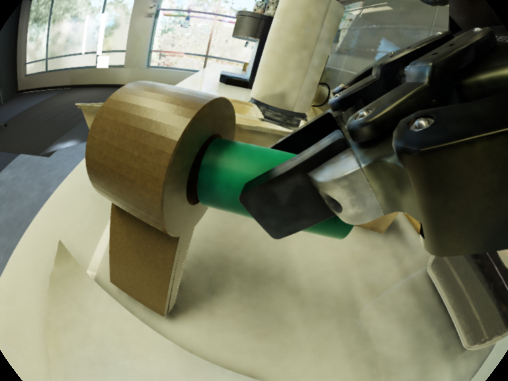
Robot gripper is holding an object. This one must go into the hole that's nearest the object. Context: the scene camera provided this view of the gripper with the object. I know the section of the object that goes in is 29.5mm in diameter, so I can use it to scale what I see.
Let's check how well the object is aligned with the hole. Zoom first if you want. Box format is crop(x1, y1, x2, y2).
crop(150, 90, 300, 240)
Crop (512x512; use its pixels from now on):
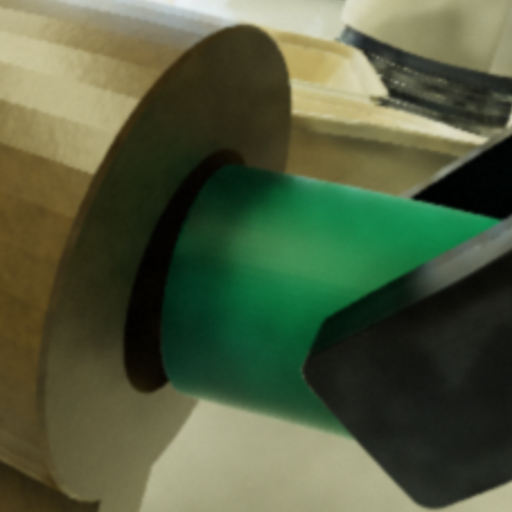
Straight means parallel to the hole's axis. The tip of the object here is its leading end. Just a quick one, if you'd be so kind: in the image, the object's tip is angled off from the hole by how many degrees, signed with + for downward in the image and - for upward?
+7°
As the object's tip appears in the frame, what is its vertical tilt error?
Tip tilted down
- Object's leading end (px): (210, 279)
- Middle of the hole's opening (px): (192, 273)
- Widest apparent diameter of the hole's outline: 259 px
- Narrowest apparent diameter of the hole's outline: 89 px
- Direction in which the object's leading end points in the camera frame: [-0.97, -0.24, 0.11]
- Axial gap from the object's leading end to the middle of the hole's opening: 2.6 mm
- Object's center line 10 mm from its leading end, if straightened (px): (283, 307)
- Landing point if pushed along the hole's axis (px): (192, 272)
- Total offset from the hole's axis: 0.0 mm
